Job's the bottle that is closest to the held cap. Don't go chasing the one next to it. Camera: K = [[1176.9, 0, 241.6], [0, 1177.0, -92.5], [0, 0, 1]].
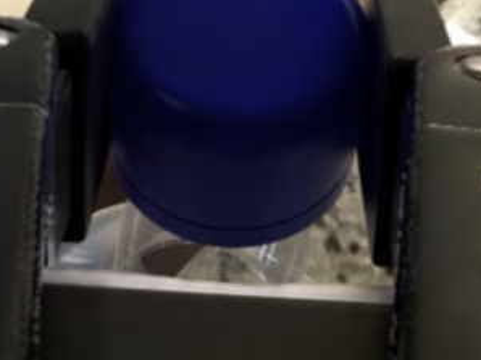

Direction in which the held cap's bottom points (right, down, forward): [-0.04, 0.72, 0.69]
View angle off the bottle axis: 31 degrees
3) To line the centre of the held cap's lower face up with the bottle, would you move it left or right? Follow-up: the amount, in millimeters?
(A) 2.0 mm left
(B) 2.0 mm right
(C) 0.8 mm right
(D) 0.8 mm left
C
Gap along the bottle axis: 17.2 mm
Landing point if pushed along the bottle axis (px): (214, 214)
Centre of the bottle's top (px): (216, 232)
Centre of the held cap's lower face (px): (232, 139)
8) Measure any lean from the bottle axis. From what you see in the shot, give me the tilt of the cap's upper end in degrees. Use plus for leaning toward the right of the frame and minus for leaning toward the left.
-6°
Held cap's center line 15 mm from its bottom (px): (236, 62)
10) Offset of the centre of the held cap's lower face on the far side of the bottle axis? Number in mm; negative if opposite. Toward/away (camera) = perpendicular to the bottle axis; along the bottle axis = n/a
2.4
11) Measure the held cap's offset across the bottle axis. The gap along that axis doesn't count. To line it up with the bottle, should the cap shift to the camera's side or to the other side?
the camera's side
